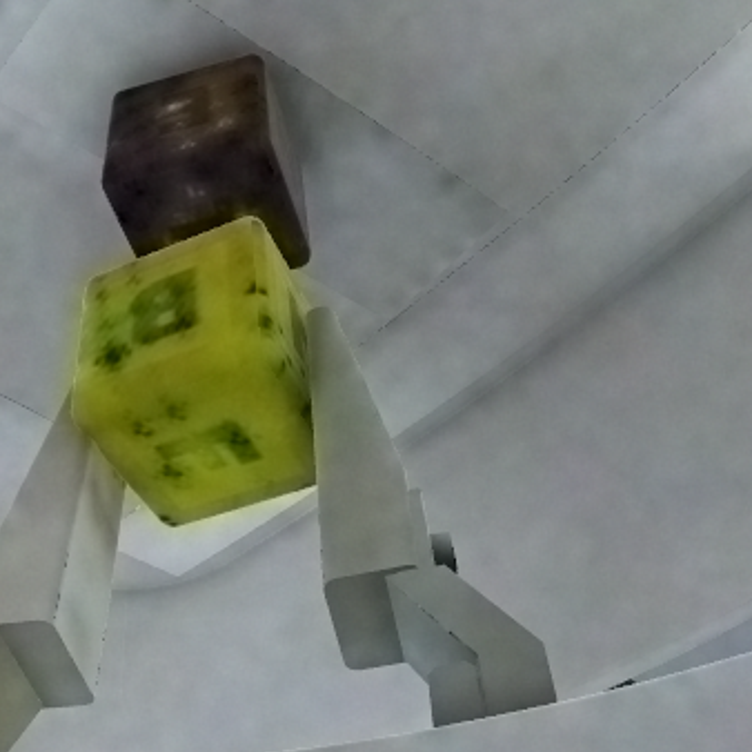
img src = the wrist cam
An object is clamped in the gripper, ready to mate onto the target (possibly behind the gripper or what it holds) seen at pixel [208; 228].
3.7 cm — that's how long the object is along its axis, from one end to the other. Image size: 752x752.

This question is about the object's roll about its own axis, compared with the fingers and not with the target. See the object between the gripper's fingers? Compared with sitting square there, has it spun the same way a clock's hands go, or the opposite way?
It has spun the opposite way to a clock's hands, by 11°.

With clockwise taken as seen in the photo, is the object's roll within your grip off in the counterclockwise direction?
Yes

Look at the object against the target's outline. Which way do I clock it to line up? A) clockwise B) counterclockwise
A

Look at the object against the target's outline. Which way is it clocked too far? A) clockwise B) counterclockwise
B
